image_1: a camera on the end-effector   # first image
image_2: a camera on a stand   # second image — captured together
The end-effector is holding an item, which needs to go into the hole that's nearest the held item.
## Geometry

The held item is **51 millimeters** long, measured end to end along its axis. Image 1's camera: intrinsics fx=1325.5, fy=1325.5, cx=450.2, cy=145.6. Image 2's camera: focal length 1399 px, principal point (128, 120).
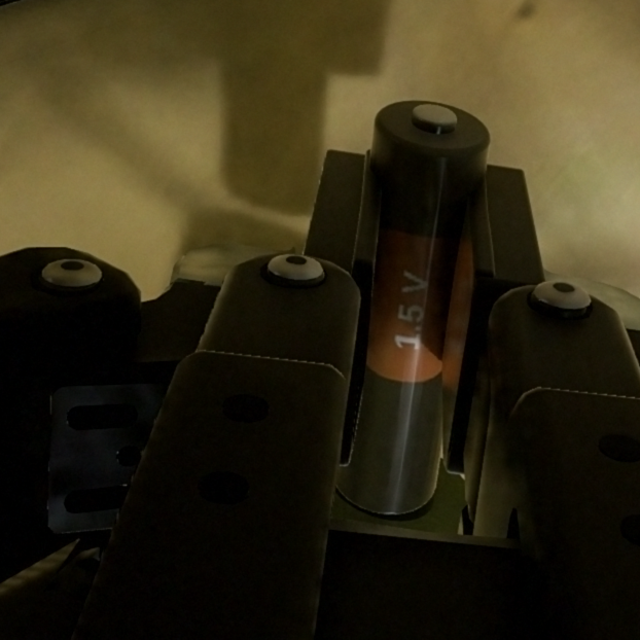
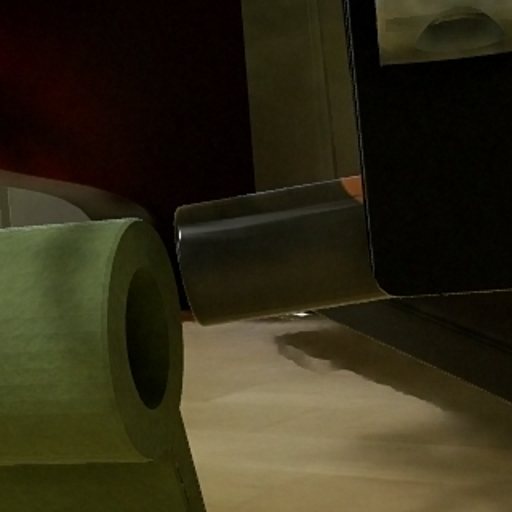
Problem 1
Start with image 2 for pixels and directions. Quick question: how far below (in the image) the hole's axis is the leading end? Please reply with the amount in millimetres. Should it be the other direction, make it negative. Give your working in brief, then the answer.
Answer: Leading end at (183, 268), hole at (148, 337)
Gap along the axis ≈ 4.8 mm
Pushed straight in, it lands at (143, 271)
Its miss has a component of 66.6 px toward the top of the picture
Scale that way ≈ 8.65 px/mm
Offset = 66.6 / 8.65 = 7.7 mm
Answer: -7.7
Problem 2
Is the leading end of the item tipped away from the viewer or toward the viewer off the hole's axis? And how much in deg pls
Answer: 8° toward
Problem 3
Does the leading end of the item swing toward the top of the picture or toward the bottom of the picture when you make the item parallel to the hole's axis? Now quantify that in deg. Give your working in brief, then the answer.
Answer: Leading end at (183, 268)
20 mm back along its center line: (353, 234)
If it were straight, that would be at (354, 256)
The difference has a component of 23.3 px toward the top of the picture
At about 8.94 px/mm, that's 23.3 / 8.94 = 2.6 mm
Its rear end leans asin(2.6 / 20) = 7° that way, so its leading end points toward the bottom of the picture
Answer: 7° up
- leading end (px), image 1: (382, 482)
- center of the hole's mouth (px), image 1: (378, 482)
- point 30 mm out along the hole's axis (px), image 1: (446, 284)
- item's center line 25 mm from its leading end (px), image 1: (411, 315)
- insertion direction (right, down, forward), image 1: [-0.30, 0.91, 0.29]
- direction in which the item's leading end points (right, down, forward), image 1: [-0.16, 0.90, 0.41]
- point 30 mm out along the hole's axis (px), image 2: (407, 324)
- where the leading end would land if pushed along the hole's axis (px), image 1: (372, 513)
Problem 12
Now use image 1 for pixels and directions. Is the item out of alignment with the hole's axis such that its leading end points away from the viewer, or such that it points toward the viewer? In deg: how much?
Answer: 8° away
